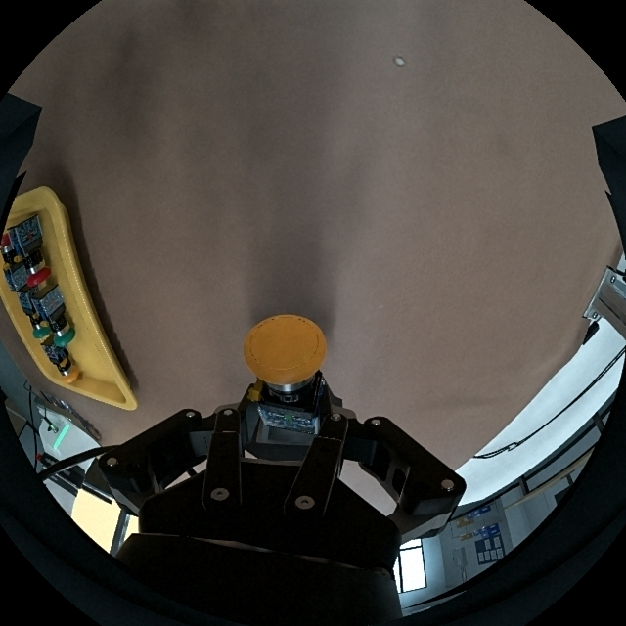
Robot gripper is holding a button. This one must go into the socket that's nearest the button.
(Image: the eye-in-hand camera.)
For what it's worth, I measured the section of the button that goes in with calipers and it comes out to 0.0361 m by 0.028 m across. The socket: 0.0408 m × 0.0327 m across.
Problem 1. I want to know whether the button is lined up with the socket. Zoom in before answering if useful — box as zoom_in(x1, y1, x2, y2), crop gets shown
zoom_in(150, 270, 360, 480)
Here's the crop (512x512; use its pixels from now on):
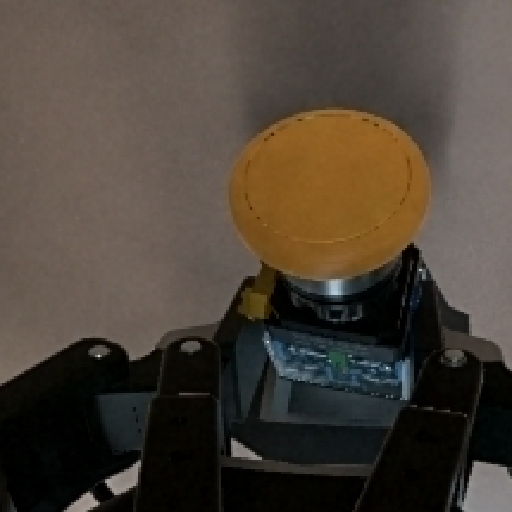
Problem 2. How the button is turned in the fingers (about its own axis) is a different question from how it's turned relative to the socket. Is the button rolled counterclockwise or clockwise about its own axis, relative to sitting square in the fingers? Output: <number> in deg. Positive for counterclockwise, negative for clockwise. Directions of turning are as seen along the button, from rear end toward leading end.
-10
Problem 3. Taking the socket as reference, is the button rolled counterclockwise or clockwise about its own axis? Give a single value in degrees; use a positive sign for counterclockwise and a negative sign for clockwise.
-9
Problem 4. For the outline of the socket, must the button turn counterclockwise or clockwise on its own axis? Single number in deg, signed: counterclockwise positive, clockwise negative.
9
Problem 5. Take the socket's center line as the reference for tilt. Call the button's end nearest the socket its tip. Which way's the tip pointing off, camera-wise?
Away from the camera.
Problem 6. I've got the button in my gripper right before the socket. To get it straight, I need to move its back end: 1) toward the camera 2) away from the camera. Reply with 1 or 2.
2
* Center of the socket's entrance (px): (346, 369)
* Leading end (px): (353, 347)
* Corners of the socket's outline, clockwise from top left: (286, 322), (416, 326), (414, 420), (270, 413)
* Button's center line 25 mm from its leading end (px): (347, 306)
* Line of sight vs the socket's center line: 31 degrees
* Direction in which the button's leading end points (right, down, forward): [0.01, 0.72, 0.69]
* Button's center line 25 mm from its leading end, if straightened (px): (347, 294)
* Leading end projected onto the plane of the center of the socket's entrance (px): (356, 366)
